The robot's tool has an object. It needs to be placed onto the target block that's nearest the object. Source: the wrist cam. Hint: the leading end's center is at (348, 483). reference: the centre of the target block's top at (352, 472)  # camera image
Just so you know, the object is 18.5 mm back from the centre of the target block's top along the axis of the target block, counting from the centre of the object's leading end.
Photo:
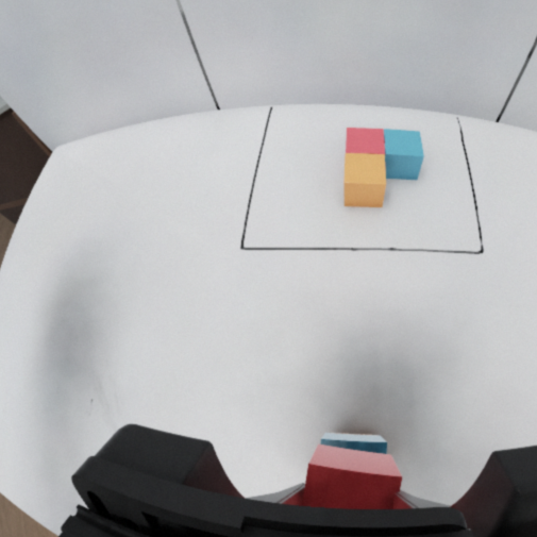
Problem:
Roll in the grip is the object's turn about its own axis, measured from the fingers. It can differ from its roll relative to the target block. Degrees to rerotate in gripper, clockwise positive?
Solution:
-7°
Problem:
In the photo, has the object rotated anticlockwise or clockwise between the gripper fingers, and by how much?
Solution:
It has rotated 7° clockwise between the fingers.
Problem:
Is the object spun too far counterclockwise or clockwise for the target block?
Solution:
Clockwise
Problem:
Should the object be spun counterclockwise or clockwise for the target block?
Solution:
Counterclockwise
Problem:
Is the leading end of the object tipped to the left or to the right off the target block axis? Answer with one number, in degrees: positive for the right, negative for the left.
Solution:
1
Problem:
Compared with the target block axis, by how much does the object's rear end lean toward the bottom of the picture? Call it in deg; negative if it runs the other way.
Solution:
5
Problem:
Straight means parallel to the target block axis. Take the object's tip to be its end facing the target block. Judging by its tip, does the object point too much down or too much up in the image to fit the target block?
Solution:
up
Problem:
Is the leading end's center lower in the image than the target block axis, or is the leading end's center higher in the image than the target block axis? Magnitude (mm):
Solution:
Lower, 2 mm
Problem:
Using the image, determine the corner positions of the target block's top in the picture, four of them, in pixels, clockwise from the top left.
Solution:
(320, 438), (387, 442), (383, 503), (316, 500)
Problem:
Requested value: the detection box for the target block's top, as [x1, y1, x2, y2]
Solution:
[316, 438, 387, 503]
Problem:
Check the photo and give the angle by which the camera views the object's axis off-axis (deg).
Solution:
20 degrees
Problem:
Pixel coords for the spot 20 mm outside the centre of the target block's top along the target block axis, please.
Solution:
(352, 480)
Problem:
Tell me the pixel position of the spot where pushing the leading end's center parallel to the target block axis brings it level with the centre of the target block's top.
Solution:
(348, 475)
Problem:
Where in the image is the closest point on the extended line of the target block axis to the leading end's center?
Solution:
(352, 479)
